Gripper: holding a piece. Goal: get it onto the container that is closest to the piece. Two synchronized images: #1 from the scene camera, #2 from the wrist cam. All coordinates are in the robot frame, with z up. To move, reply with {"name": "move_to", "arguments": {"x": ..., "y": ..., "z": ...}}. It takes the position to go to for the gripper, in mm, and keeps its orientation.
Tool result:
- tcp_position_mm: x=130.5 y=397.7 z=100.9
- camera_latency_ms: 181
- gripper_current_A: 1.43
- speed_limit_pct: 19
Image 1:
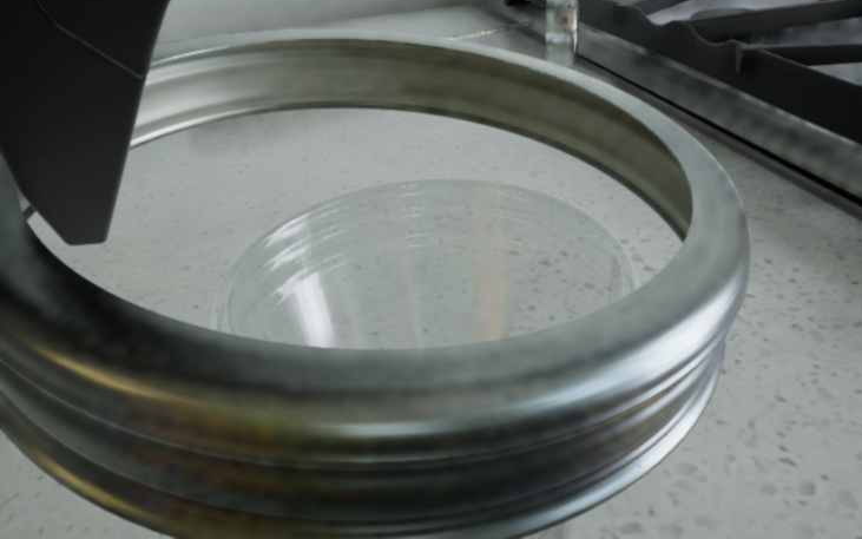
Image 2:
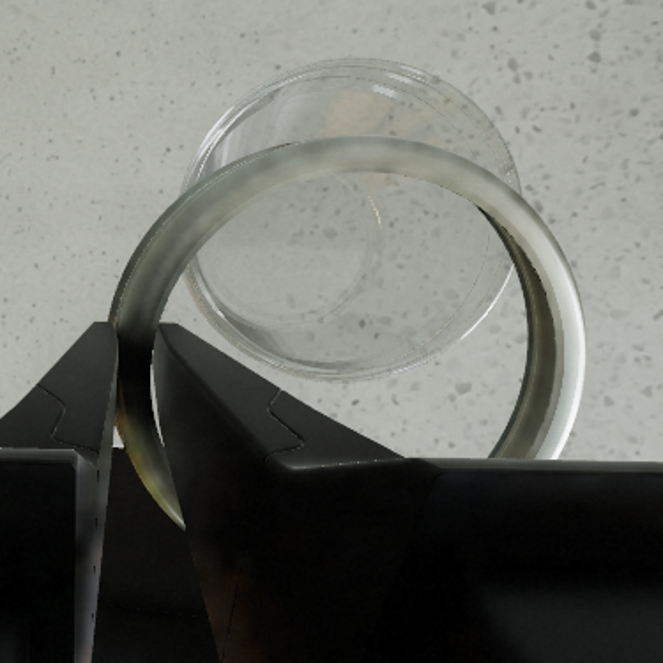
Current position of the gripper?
x=130.5 y=397.7 z=100.9

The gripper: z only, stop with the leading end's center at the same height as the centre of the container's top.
{"name": "move_to", "arguments": {"x": 130.5, "y": 397.7, "z": 74.2}}

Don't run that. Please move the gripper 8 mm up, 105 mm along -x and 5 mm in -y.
{"name": "move_to", "arguments": {"x": 25.5, "y": 392.7, "z": 108.9}}
